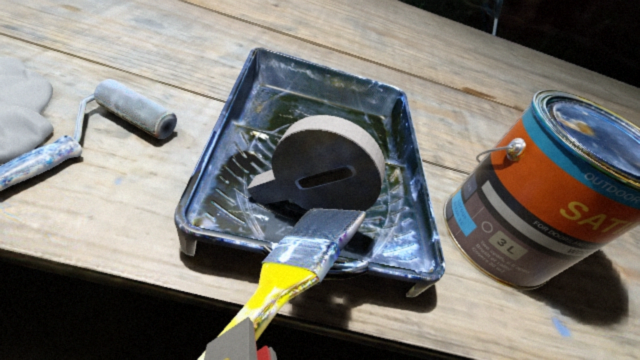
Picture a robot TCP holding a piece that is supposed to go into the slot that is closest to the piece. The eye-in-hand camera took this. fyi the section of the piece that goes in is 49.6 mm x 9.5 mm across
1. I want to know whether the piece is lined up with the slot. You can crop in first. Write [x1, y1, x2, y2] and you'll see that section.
[160, 30, 490, 360]
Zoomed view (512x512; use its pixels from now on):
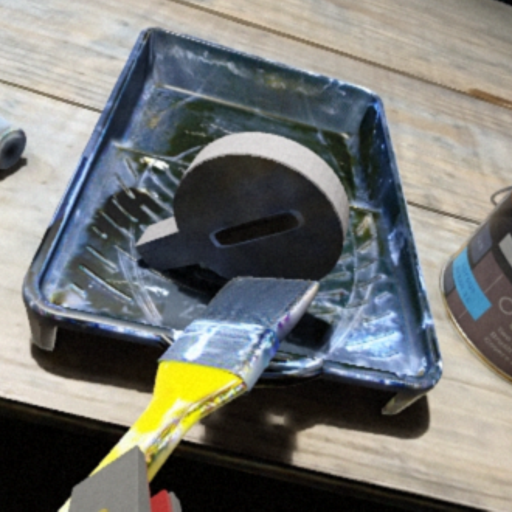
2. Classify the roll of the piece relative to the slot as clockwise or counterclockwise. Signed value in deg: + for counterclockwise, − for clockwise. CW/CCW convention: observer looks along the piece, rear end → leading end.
-9
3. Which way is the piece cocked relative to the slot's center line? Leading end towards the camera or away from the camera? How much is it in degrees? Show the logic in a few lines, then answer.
If it were straight, the piece would be seen about 48° from end-on
It's seen about 46° from end-on
Its rear end leans 48 - 46 = 2° towards the camera, so its leading end points away from the camera
=> 2° away
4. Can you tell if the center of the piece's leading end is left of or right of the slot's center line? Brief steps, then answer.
Leading end at (275, 281), slot at (254, 229)
Gap along the axis ≈ 27.1 mm
Pushed straight in, it lands at (288, 245)
Its miss has a component of 37.3 px right
Scale that way ≈ 1.87 px/mm
Offset = 37.3 / 1.87 = 19.9 mm
=> Right
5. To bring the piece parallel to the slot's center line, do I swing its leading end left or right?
Left
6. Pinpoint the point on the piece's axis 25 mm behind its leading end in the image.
(251, 312)
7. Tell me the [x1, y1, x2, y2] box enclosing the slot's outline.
[214, 212, 297, 245]
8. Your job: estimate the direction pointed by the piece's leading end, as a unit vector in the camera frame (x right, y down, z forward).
[0.49, -0.50, 0.72]
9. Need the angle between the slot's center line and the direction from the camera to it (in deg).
44
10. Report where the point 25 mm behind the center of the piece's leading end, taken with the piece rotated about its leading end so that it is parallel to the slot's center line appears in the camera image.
(262, 319)
